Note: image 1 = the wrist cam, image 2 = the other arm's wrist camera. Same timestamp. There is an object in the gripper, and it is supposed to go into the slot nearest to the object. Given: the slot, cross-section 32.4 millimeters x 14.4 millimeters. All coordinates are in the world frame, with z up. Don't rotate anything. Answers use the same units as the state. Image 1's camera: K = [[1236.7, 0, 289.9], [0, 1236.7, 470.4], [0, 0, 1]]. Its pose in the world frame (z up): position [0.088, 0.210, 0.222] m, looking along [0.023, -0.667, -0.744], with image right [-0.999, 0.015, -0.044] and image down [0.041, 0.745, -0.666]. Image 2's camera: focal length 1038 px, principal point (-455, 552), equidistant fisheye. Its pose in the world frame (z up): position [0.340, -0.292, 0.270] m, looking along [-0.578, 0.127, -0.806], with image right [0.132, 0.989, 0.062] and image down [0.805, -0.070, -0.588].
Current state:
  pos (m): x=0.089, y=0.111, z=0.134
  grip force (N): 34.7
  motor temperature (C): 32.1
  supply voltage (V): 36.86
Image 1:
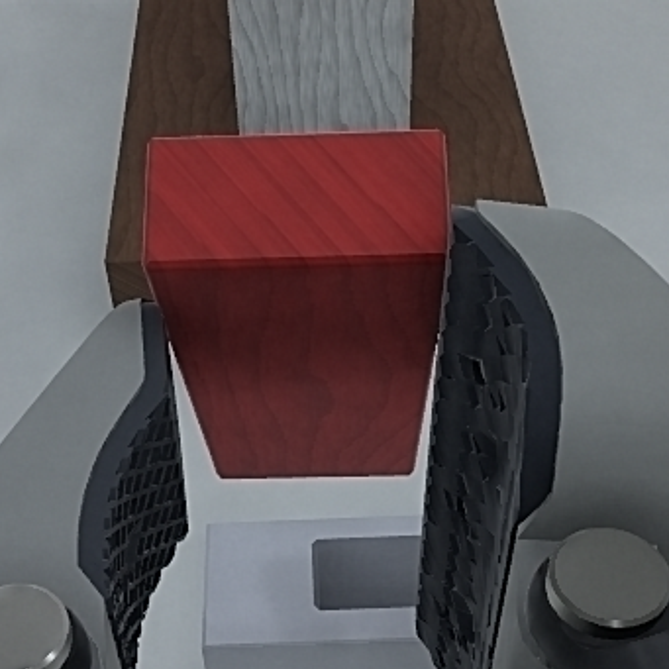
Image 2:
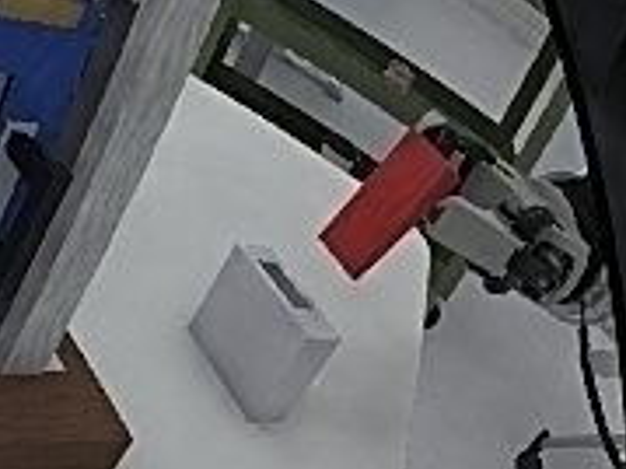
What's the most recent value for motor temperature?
32.1 C
